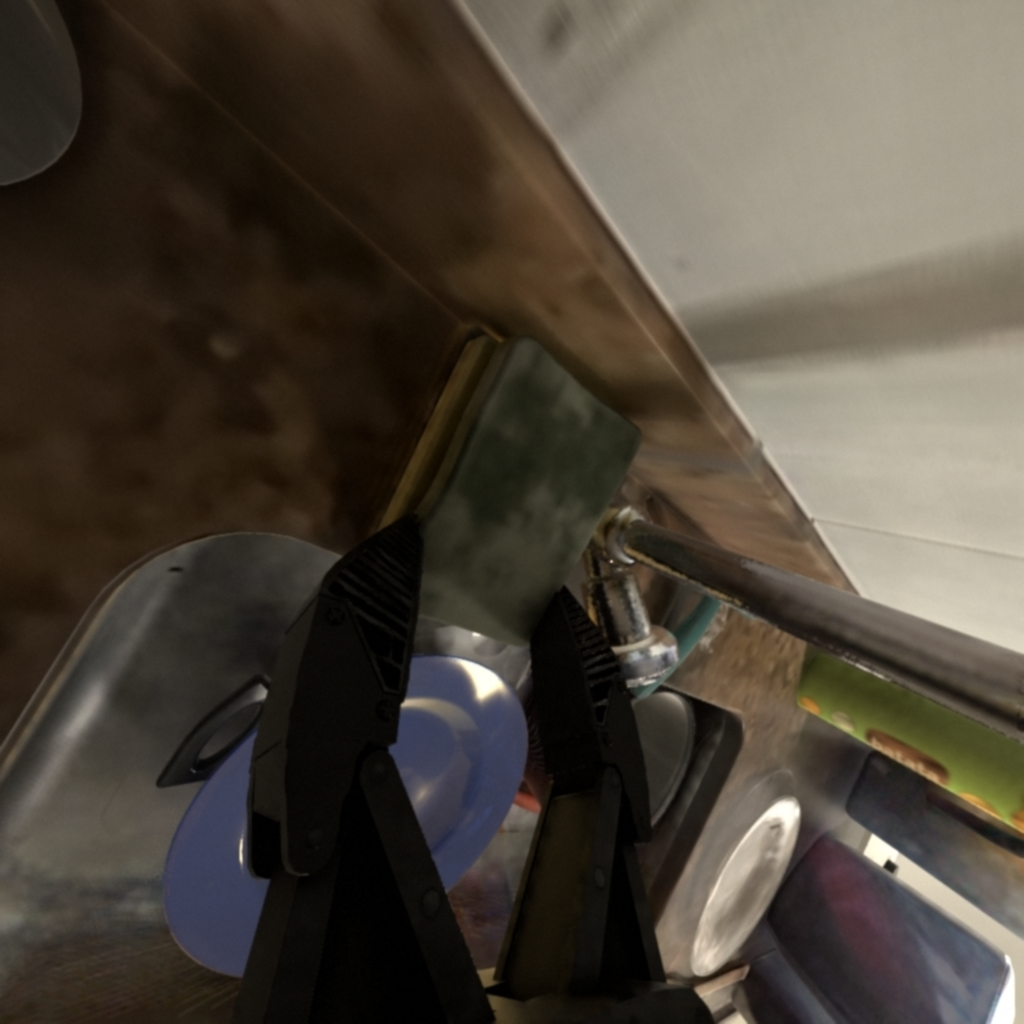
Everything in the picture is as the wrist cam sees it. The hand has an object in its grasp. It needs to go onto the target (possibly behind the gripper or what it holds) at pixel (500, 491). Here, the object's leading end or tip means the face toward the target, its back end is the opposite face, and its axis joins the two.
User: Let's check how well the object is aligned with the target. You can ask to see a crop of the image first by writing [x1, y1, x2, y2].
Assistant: [210, 130, 780, 700]
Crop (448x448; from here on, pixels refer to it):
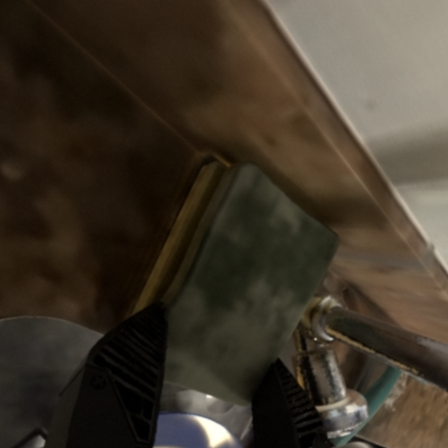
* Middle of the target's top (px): (228, 284)
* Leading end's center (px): (232, 290)
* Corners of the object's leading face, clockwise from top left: (228, 163), (320, 234), (235, 389), (128, 357)
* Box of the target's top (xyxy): [123, 157, 309, 385]
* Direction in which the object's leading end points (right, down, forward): [-0.43, -0.29, 0.86]
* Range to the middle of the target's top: 17.4 cm
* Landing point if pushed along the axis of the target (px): (223, 287)
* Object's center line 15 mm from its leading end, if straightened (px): (247, 295)
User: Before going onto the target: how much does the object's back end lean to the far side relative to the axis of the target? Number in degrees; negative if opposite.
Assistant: -3
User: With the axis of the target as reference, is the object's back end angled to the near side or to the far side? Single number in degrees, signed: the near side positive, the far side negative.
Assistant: 3
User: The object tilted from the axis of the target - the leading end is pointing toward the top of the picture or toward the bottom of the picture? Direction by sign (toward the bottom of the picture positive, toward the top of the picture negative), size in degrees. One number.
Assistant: -6
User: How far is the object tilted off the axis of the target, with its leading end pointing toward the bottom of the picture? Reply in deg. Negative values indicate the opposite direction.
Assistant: -6
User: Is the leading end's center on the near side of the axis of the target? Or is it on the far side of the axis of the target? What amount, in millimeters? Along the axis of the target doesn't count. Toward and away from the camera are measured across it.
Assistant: 2.7 mm to the near side
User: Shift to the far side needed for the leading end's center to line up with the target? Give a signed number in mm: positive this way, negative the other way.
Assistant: 2.7
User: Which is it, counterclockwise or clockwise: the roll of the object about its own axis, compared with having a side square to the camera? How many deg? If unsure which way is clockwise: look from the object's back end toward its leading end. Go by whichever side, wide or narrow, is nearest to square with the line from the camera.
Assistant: 5 degrees counterclockwise
